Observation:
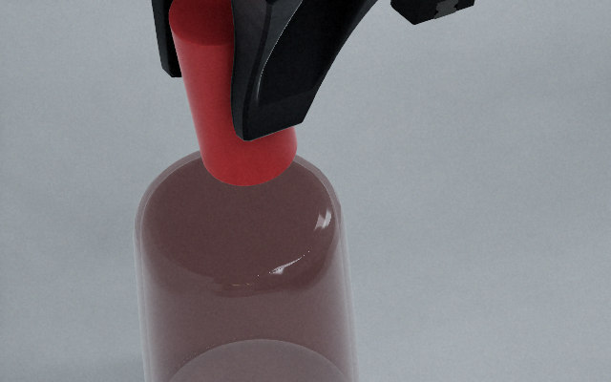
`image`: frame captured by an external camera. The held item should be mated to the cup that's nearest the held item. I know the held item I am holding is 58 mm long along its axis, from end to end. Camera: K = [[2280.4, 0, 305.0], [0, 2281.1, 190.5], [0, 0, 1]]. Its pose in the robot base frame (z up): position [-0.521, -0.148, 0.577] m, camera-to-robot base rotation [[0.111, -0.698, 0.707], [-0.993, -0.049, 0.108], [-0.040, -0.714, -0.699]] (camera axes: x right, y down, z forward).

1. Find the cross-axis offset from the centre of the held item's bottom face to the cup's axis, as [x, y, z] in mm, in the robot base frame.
[-19.8, 1.1, 0.0]
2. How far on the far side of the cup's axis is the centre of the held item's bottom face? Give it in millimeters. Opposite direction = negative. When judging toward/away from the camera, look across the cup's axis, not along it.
19.2
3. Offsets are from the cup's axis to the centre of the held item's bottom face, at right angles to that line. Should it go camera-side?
Yes.
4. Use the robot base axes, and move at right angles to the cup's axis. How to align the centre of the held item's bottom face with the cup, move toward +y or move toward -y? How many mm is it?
+y, 1.1 mm
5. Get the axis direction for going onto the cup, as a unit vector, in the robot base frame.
[0.00, 0.00, -1.00]
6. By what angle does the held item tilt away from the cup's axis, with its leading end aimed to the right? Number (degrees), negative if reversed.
5
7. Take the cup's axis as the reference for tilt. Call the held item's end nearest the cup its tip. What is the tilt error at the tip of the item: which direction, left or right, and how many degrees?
Right, 5°
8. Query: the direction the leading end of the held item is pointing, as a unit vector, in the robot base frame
[0.11, -0.07, -0.99]
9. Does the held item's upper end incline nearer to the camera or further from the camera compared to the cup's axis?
nearer
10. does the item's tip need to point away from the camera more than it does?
no
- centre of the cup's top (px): (237, 206)
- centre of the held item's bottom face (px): (249, 149)
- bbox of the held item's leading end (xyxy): [202, 113, 297, 187]
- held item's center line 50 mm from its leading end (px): (223, 30)
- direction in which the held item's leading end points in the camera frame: [0.12, 0.64, 0.76]
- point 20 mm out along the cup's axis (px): (233, 155)
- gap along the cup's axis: 3.4 mm
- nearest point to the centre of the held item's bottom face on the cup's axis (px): (236, 197)
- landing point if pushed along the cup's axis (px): (250, 158)
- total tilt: 7 deg
